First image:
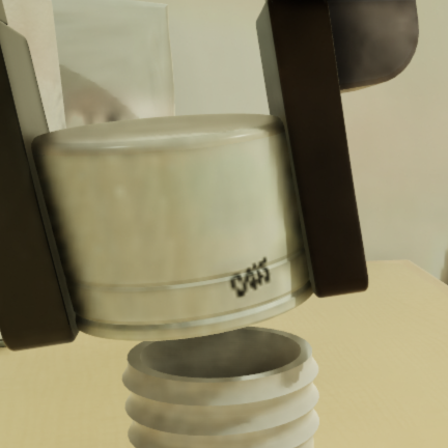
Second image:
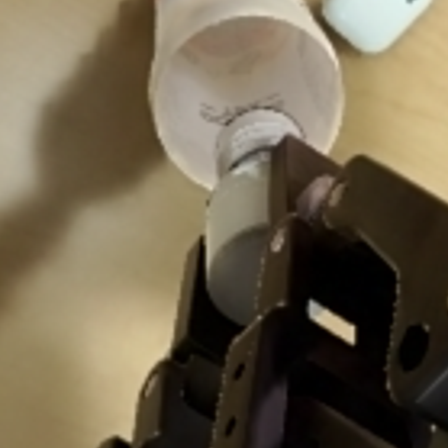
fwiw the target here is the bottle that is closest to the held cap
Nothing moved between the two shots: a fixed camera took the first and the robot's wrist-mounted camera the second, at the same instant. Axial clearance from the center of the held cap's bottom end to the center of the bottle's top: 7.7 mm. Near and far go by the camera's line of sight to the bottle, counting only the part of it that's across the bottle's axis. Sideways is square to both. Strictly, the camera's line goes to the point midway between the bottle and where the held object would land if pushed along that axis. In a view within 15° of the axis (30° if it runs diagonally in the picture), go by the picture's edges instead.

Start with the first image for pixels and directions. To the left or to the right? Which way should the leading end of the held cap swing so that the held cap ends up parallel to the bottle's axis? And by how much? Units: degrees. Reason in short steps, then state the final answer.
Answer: Leading end at [199, 299]
20 mm back along its center line: [168, 152]
If it were straight, that would be at [189, 151]
The difference has a component of 20.9 px to the left
At about 8.3 px/mm, that's 20.9 / 8.3 = 2.5 mm
Its tail end leans asin(2.5 / 20) = 7° that way, so its leading end points to the right
Answer: left, 7°
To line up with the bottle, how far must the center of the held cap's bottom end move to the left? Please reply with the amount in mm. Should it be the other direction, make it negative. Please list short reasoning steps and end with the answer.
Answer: Leading end at [199, 299], bottle at [222, 351]
Gap along the axis ≈ 7.7 mm
Pushed straight on, it lands at [202, 351]
Its miss has a component of 20.1 px to the left
Scale that way ≈ 7.44 px/mm
Offset = 20.1 / 7.44 = 2.7 mm
Answer: -2.7
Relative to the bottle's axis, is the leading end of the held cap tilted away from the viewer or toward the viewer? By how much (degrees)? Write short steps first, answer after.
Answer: Leading end at [199, 299]
20 mm back along its center line: [168, 152]
If it were straight, that would be at [189, 151]
The difference has a component of 0.4 px toward the viewer
At about 0.79 px/mm, that's 0.4 / 0.79 = 0.5 mm
Its tail end leans asin(0.5 / 20) = 1° that way, so its leading end points away from the viewer
Answer: away, 1°
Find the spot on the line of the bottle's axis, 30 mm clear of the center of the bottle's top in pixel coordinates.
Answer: [210, 134]
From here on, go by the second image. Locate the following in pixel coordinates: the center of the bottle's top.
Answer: [270, 188]
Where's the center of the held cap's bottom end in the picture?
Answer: [267, 212]
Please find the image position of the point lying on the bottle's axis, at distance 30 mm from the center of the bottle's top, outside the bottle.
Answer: [287, 259]
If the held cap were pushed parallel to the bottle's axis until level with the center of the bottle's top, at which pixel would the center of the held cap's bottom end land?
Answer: [263, 196]
